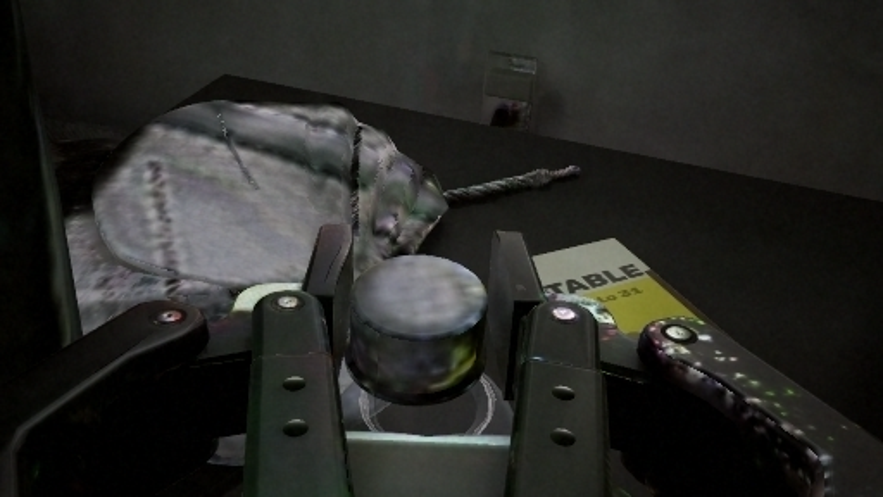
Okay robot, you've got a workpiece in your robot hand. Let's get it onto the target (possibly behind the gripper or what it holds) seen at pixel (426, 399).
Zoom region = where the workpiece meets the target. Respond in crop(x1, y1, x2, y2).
crop(250, 127, 620, 497)
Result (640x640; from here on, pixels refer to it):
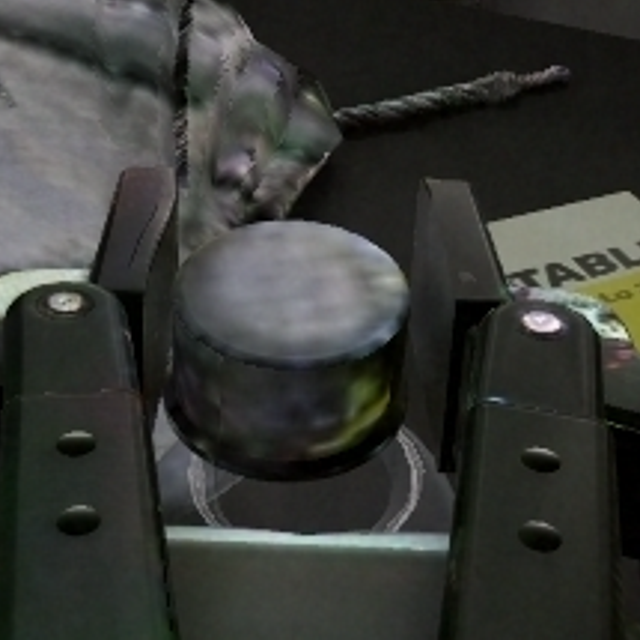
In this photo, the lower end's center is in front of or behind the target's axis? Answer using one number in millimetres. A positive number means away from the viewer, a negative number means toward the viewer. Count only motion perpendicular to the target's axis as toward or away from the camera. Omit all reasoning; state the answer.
-6
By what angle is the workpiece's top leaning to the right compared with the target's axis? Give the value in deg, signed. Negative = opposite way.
0
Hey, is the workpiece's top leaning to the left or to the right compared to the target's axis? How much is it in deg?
0°
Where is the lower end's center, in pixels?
(285, 394)
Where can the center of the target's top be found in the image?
(304, 470)
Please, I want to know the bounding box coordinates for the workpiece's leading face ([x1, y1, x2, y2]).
[162, 316, 407, 486]
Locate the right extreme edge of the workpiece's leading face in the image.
(408, 401)
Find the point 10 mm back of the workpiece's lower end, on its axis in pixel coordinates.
(288, 335)
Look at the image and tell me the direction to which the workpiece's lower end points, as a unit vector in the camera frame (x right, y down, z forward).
[-0.06, 0.82, 0.56]
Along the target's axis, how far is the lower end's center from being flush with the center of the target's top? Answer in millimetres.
20 mm
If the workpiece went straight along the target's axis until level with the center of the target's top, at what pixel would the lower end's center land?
(279, 501)
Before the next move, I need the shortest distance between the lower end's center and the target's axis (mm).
7
